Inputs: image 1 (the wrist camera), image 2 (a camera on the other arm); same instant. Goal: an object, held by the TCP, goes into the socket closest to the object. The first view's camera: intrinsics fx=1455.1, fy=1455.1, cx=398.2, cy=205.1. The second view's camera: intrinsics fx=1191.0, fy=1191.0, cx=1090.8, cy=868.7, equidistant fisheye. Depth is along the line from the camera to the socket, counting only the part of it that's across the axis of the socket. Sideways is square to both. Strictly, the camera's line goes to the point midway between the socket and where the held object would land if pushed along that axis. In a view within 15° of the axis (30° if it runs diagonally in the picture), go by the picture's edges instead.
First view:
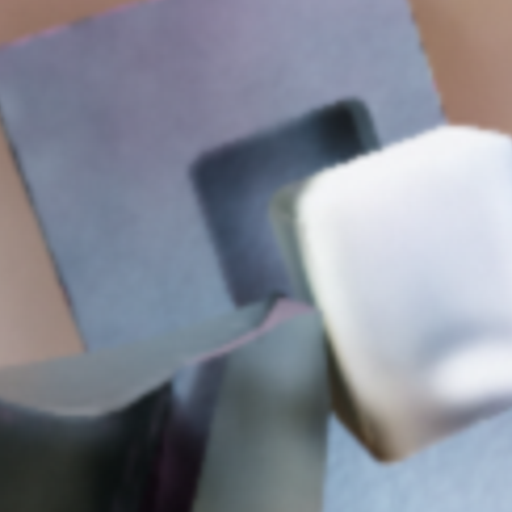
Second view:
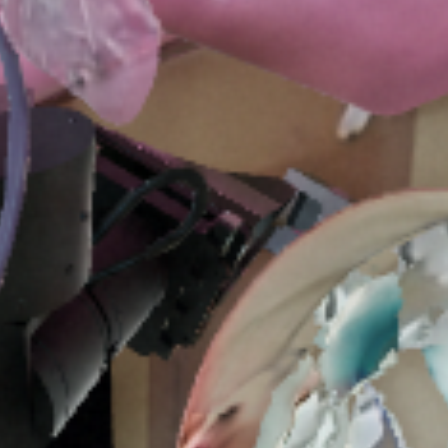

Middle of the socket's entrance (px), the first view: [309, 229]
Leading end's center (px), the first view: [400, 274]
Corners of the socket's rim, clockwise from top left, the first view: [180, 156], [363, 92], [430, 297], [254, 365]
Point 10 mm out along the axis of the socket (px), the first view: [329, 239]
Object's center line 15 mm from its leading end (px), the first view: [447, 298]
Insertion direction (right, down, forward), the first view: [-0.25, -0.08, 0.96]
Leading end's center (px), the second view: [279, 204]
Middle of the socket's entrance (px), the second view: [303, 214]
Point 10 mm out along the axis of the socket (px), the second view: [291, 211]
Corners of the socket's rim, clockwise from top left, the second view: [299, 189], [325, 205], [307, 240], [281, 224]
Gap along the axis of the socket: 25 mm
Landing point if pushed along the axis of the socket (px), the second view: [308, 212]
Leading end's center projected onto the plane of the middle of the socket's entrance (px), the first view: [340, 244]

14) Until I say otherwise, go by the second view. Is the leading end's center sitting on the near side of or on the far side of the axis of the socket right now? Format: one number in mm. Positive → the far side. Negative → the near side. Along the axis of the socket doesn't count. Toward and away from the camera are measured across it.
-3

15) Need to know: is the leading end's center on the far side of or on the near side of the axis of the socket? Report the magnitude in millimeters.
Near side, 3 mm

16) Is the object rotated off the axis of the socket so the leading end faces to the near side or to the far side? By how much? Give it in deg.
0°

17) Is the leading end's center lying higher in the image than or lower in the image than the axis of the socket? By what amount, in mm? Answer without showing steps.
Higher, 2 mm

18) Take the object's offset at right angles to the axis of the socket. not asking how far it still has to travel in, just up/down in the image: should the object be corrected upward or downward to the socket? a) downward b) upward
a
